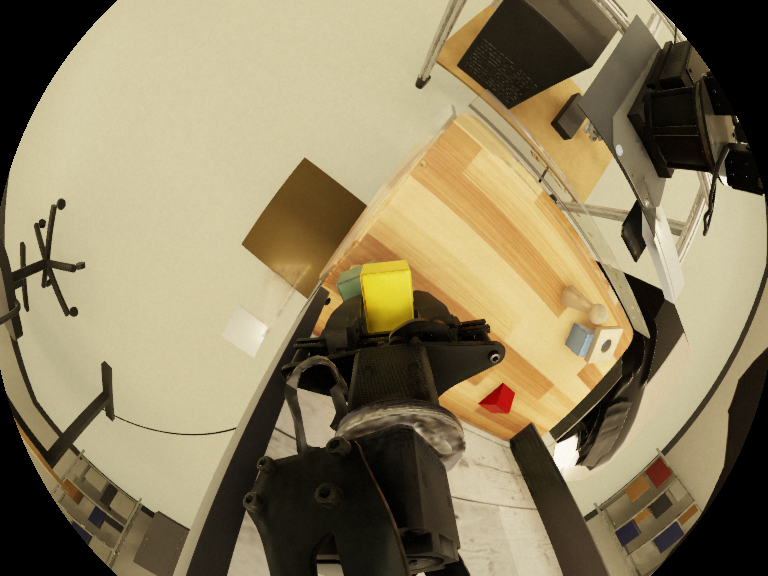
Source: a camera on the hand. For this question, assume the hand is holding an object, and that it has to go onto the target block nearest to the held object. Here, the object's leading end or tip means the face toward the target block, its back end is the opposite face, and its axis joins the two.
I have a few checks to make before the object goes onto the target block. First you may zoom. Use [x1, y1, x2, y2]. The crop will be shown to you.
[270, 210, 470, 410]
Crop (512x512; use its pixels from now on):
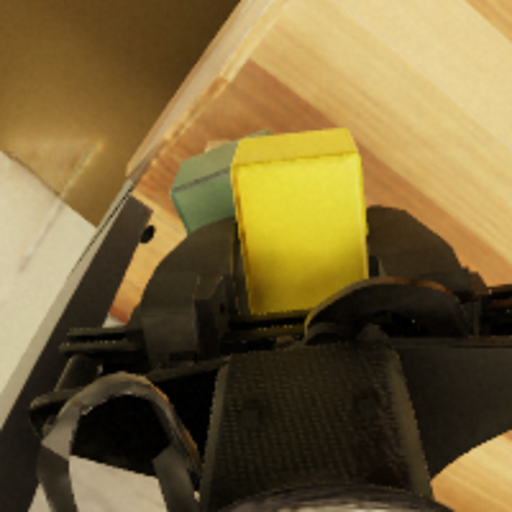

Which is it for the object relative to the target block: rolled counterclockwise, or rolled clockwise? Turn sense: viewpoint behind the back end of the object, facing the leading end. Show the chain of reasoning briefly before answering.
Across its leading end, its midline runs from (253, 251) to (360, 239)
Matched to the target block, that would run from (256, 262) to (357, 228)
So it's rolled about 13° clockwise
=> Clockwise

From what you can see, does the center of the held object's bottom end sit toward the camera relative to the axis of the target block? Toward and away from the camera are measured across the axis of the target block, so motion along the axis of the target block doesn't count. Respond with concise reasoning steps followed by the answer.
Leading end at (306, 245), target block at (238, 222)
Gap along the axis ≈ 3.0 mm
Pushed straight on, it lands at (306, 241)
Its miss has a component of 19.5 px away from the camera
Scale that way ≈ 3.51 px/mm
Offset = 19.5 / 3.51 = 5.6 mm
=> No

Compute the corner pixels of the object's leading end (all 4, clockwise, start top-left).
(238, 138), (349, 125), (368, 341), (268, 352)

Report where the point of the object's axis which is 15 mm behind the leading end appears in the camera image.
(308, 266)

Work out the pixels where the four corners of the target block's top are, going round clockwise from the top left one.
(166, 190), (271, 153), (309, 253), (208, 287)

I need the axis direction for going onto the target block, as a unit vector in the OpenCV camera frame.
[-0.03, -0.33, 0.94]

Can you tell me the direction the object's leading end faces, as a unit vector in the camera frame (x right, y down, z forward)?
[0.00, -0.28, 0.96]
